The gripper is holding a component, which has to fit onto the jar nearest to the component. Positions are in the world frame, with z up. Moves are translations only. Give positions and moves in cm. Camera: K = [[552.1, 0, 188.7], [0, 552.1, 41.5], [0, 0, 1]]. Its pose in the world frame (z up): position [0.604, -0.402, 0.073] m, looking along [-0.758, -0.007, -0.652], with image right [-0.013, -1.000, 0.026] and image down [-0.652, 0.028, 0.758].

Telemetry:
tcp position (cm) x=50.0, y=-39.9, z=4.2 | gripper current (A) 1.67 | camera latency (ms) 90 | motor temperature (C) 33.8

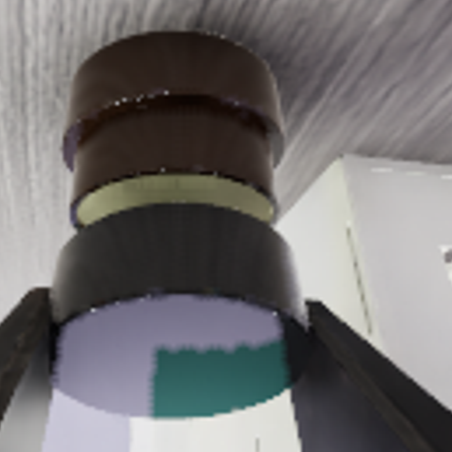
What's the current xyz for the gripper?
x=50.0, y=-39.9, z=4.2

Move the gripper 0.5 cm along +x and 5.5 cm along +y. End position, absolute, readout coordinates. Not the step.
x=50.5, y=-34.4, z=4.2
